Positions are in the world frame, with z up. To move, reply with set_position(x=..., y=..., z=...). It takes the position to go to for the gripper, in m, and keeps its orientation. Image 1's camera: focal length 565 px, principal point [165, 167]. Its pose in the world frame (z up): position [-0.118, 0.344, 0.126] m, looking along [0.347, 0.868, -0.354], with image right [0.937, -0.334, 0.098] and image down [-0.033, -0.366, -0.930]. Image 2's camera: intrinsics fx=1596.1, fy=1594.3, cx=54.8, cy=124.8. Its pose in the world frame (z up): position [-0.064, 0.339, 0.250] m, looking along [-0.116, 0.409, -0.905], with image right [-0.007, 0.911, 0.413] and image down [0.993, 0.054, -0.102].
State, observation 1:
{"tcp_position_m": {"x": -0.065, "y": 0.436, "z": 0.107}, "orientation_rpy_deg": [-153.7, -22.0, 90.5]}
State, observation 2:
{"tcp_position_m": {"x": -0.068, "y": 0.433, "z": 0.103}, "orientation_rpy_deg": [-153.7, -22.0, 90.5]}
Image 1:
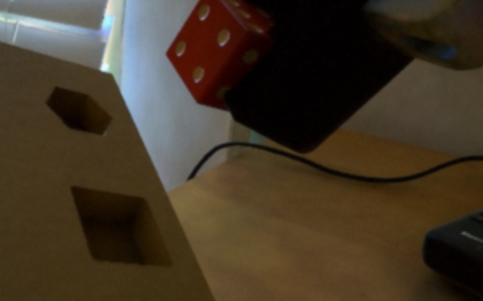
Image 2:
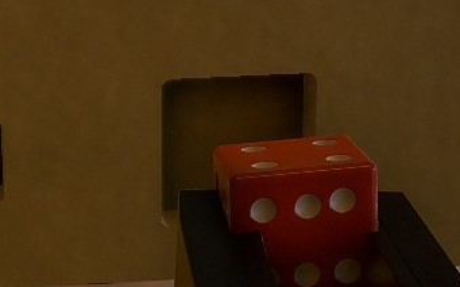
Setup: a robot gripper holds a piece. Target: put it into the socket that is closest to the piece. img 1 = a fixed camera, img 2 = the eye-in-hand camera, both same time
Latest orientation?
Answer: [-153.7, -22.0, 90.5]
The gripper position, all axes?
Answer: {"x": -0.068, "y": 0.433, "z": 0.103}
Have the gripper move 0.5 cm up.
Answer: set_position(x=-0.068, y=0.433, z=0.108)
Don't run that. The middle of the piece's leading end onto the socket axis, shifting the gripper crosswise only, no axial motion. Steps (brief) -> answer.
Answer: Now at {"x": -0.068, "y": 0.433, "z": 0.103}
Move by {"x": 0.003, "y": 0.002, "z": 0.000}
x: -0.068 + 0.003 = -0.065
y: 0.433 + 0.002 = 0.435
z: 0.103 + 0.000 = 0.103
=> set_position(x=-0.065, y=0.435, z=0.103)
